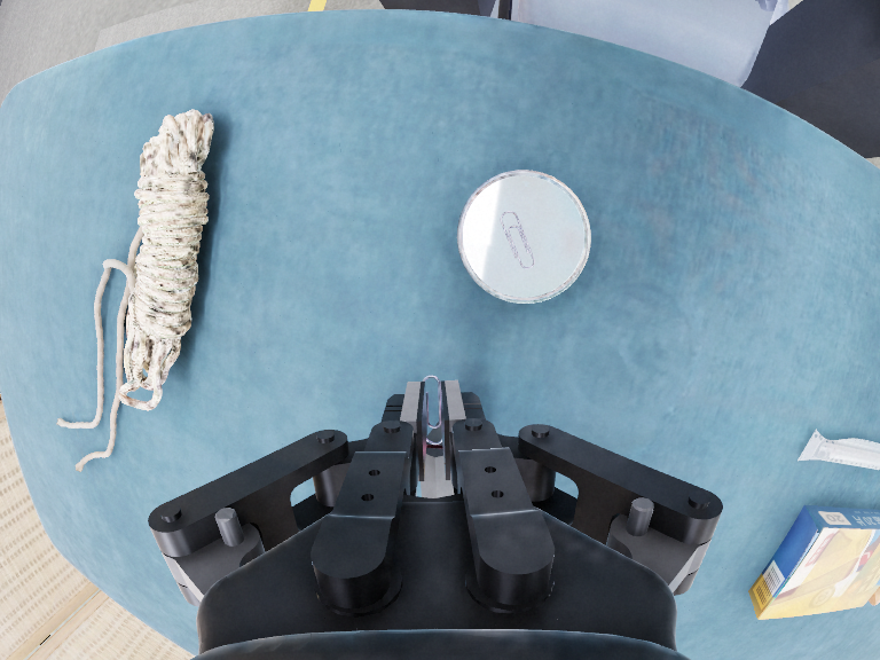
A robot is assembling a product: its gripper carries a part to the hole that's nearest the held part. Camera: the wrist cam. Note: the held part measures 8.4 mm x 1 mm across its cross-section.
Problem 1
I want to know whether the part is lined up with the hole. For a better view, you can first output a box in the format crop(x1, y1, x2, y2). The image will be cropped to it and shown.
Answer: crop(370, 350, 490, 470)
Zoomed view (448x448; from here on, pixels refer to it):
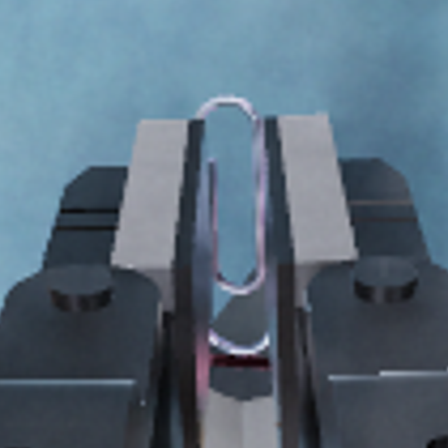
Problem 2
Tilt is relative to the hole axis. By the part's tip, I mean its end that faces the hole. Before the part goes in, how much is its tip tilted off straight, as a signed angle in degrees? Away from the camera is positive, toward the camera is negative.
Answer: -8°
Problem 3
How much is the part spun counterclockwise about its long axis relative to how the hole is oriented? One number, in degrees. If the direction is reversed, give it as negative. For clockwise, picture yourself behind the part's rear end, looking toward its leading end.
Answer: -2
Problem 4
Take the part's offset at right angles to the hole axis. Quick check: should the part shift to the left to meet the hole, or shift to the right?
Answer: It should shift to the right.
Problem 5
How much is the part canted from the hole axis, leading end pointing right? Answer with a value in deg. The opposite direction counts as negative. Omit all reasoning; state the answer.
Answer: 0
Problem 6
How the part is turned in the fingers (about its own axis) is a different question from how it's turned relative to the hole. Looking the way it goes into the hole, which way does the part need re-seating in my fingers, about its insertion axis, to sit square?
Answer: Counterclockwise
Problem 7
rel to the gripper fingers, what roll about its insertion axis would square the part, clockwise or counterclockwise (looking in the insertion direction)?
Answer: counterclockwise
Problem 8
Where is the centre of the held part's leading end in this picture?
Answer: (240, 354)
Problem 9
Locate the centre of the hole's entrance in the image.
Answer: (256, 362)
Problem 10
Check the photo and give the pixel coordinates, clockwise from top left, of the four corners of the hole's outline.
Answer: (213, 354), (302, 359), (299, 370), (209, 365)
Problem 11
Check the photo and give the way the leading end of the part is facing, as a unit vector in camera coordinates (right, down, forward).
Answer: [0.03, 1.00, 0.09]
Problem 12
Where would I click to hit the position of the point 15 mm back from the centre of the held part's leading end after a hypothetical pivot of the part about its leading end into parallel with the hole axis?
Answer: (234, 229)
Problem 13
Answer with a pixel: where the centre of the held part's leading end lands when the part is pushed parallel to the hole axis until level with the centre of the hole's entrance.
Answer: (240, 364)
